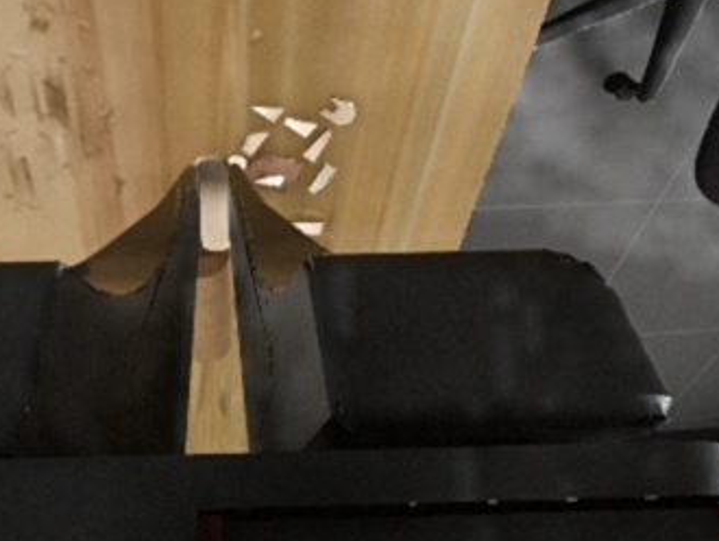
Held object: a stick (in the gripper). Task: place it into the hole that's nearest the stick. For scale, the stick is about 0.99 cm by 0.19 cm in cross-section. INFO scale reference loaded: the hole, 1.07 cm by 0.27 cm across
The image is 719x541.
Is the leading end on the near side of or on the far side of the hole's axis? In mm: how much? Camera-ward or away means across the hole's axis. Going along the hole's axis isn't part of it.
7.1 mm to the near side
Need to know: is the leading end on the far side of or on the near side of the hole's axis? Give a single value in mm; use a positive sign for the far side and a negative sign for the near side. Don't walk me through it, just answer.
-7.1
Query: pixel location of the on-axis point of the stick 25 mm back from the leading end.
(215, 216)
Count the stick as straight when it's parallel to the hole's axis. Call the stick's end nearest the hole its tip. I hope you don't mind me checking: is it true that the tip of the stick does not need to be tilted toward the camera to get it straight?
No
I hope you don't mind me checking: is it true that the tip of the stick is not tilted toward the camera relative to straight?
Yes
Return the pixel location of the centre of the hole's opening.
(200, 254)
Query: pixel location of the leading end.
(216, 248)
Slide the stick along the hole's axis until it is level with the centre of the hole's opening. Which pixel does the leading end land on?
(217, 267)
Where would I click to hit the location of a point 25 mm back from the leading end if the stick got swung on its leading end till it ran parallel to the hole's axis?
(214, 196)
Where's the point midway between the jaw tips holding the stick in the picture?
(211, 159)
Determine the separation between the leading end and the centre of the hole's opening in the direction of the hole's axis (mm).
10.2
